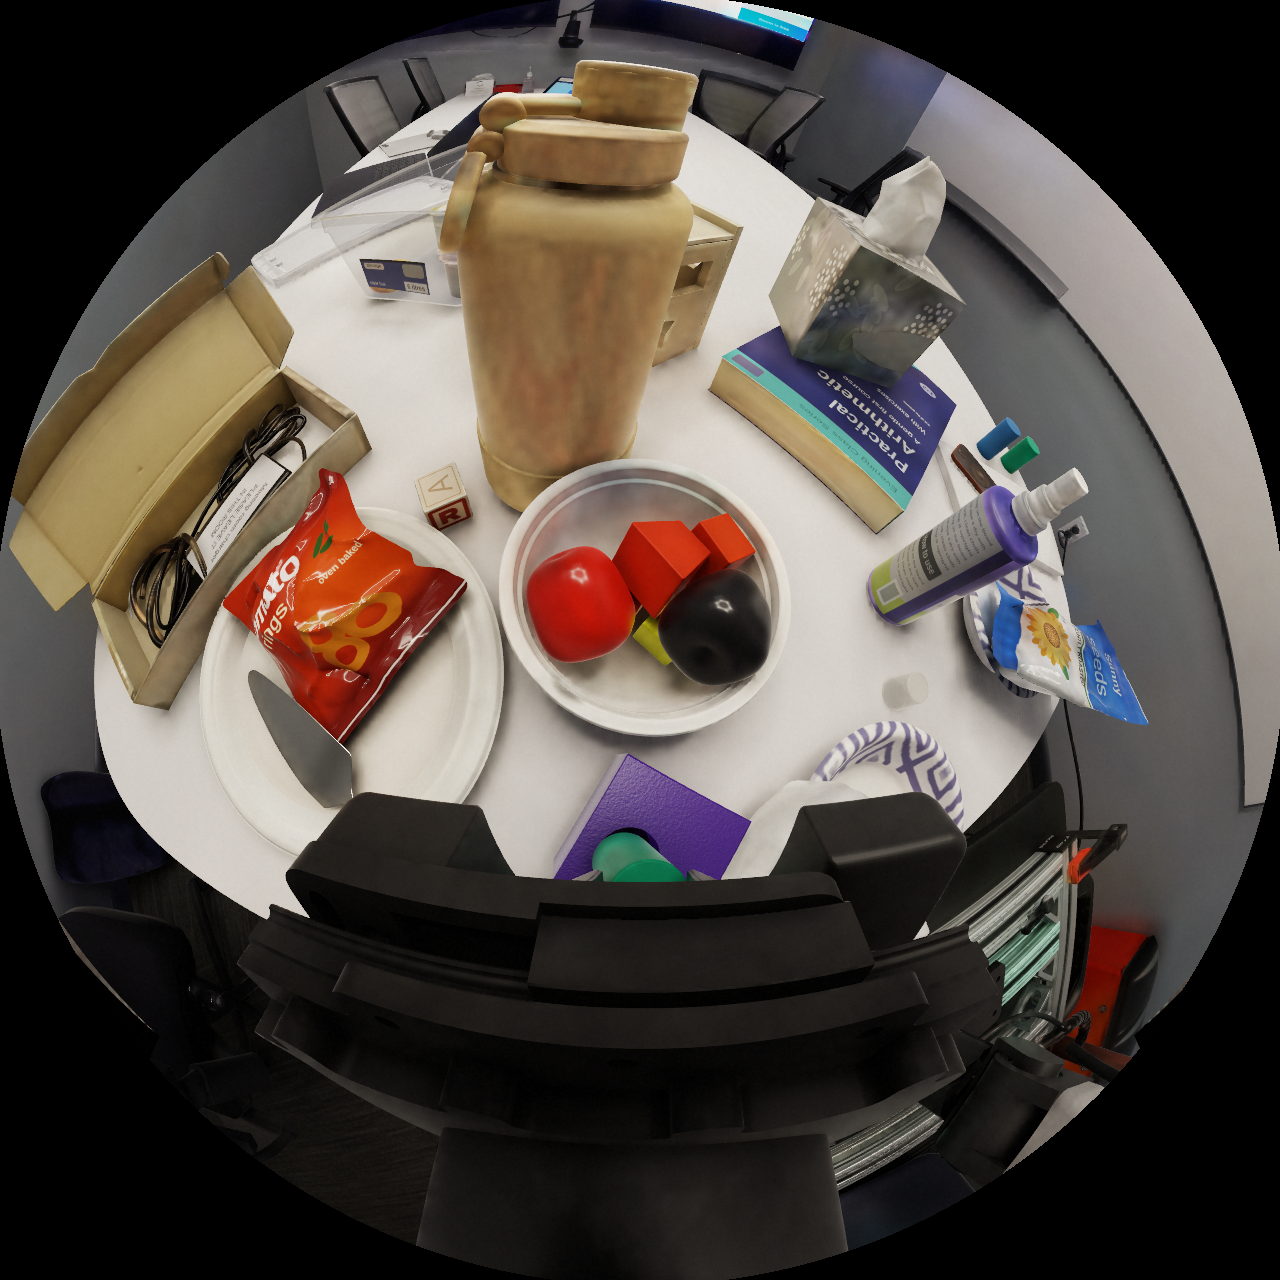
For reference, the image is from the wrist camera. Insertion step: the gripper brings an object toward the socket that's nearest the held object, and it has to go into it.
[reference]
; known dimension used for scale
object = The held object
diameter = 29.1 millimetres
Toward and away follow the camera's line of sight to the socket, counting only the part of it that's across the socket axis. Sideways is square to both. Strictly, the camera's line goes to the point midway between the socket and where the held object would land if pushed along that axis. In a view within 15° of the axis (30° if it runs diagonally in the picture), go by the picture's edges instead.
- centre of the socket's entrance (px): (628, 857)
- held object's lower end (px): (623, 861)
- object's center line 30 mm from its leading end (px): (634, 878)
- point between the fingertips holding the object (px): (642, 879)
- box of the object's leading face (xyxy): [592, 832, 653, 890]
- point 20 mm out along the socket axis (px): (635, 867)
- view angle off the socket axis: 15°
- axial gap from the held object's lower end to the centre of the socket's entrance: 1.2 mm
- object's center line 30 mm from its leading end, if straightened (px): (633, 877)
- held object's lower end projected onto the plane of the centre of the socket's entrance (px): (622, 861)
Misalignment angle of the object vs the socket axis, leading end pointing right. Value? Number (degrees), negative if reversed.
0
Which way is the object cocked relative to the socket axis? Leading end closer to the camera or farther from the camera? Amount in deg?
closer, 1°
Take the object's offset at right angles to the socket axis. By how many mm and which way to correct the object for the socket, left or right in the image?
3.4 mm right
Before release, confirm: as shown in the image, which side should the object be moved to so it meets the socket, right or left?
Right
